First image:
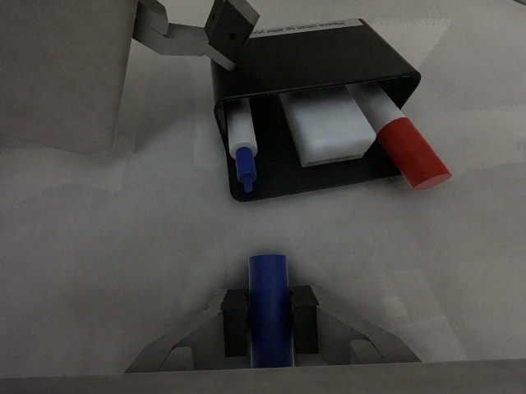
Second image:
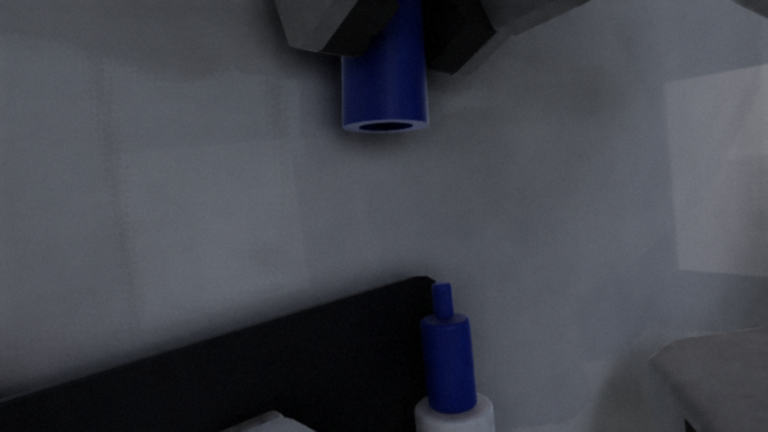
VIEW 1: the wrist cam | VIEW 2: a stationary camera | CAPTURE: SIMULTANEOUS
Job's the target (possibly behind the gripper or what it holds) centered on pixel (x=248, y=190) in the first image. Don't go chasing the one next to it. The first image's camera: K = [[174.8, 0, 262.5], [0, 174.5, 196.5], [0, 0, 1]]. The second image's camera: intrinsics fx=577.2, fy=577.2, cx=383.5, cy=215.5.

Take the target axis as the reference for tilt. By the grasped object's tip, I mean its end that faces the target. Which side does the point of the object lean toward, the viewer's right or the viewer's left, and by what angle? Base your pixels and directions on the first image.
The viewer's right, 7°

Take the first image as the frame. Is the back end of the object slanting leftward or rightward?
It slants leftward.

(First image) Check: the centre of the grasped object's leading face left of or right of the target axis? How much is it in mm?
right, 4.0 mm

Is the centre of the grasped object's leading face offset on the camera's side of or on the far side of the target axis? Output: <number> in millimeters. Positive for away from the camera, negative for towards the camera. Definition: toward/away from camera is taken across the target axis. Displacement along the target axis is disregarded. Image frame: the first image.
7.5

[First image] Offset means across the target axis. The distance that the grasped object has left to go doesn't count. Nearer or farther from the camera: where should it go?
nearer
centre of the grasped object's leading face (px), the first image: (267, 257)
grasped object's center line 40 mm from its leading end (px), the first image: (272, 362)
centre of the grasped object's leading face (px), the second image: (385, 126)
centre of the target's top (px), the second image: (441, 282)
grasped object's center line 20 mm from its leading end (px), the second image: (382, 35)
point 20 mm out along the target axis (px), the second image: (430, 192)
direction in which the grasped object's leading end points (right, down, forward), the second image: [0.04, 1.00, 0.00]
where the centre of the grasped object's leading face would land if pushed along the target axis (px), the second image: (405, 283)
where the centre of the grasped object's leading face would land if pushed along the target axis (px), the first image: (256, 195)
